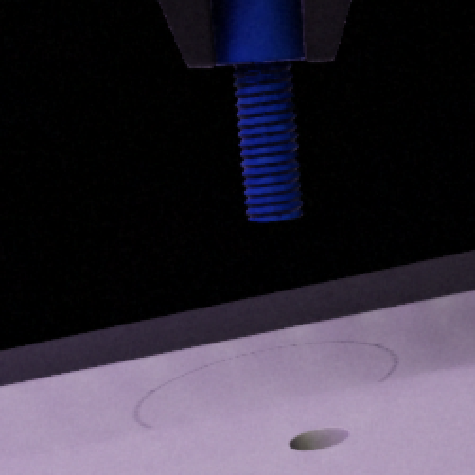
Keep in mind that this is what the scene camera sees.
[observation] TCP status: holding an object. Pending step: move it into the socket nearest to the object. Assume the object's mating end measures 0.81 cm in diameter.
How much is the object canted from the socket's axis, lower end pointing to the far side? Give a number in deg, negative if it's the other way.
1
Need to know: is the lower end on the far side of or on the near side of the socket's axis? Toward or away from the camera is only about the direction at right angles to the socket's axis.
Far side
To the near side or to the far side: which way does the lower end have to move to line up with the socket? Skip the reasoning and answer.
Near side
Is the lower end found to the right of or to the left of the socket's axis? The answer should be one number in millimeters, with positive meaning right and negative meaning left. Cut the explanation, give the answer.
0.2
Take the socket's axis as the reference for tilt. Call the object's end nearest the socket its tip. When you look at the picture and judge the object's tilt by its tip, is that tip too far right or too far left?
The tip is too far left.
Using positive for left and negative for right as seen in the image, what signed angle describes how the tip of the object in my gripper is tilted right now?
7°
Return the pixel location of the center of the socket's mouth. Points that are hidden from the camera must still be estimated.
(319, 438)
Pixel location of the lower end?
(275, 217)
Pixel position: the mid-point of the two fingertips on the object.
(252, 62)
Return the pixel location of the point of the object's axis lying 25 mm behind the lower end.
(258, 23)
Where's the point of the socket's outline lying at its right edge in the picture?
(348, 431)
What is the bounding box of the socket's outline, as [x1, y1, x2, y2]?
[289, 426, 347, 449]
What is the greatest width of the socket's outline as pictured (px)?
60 px
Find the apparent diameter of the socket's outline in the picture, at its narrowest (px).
20 px
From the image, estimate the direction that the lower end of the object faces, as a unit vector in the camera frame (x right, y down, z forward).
[0.07, 0.93, 0.37]
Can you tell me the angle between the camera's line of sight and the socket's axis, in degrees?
71 degrees
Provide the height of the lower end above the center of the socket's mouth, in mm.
32.8 mm
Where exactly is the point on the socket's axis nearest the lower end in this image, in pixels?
(274, 219)
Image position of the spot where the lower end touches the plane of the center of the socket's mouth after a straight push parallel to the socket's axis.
(319, 433)
